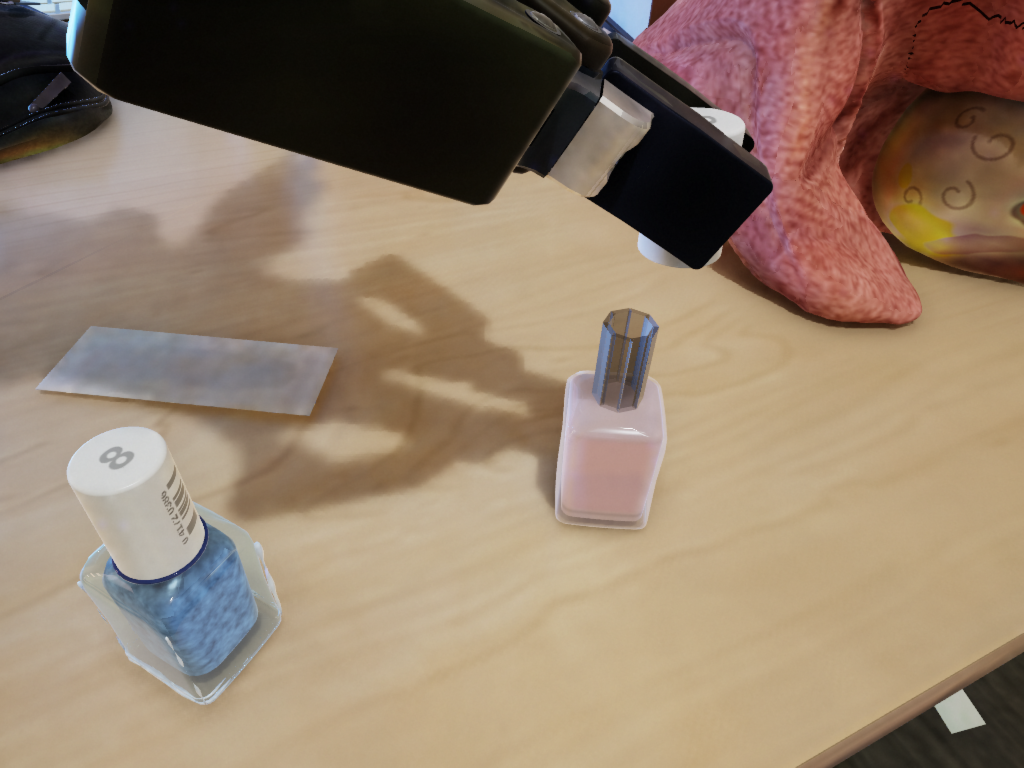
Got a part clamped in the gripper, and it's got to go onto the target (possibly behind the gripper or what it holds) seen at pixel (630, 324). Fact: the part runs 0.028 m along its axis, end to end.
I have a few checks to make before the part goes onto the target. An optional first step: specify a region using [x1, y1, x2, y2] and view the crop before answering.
[530, 160, 780, 410]
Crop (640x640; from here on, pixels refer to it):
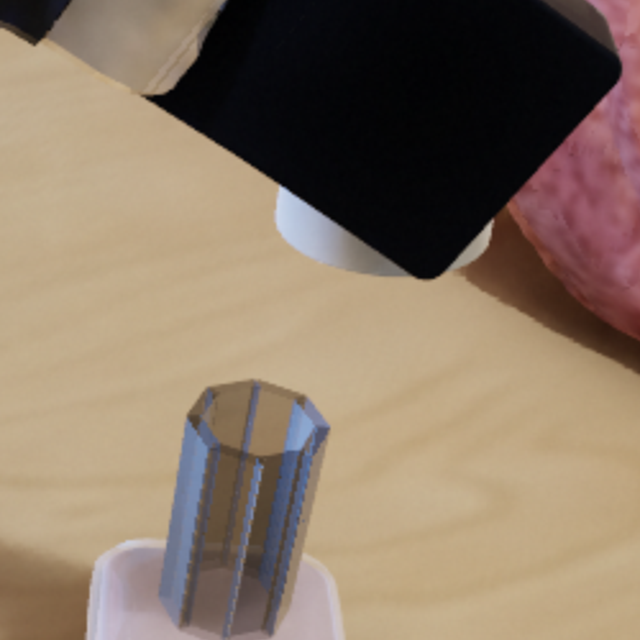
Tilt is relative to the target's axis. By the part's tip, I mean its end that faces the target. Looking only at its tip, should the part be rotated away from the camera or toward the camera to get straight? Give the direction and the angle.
Away from the camera, 3°
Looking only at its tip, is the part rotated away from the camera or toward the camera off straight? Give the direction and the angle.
Toward the camera, 3°
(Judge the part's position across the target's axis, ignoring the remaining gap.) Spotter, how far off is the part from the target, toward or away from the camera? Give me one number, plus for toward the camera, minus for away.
+2.5 mm
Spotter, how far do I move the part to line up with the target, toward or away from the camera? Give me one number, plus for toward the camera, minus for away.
-2.5 mm
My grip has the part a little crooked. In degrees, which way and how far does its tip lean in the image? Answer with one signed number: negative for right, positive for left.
-3°
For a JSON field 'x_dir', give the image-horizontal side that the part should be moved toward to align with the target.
left
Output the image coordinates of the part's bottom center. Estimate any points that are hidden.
(381, 226)
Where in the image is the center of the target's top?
(258, 421)
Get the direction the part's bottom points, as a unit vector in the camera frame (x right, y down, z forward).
[0.00, 0.78, 0.62]
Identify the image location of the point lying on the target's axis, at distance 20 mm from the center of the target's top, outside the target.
(290, 239)
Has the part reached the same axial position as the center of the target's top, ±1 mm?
No
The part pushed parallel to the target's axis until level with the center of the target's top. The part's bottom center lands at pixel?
(332, 450)
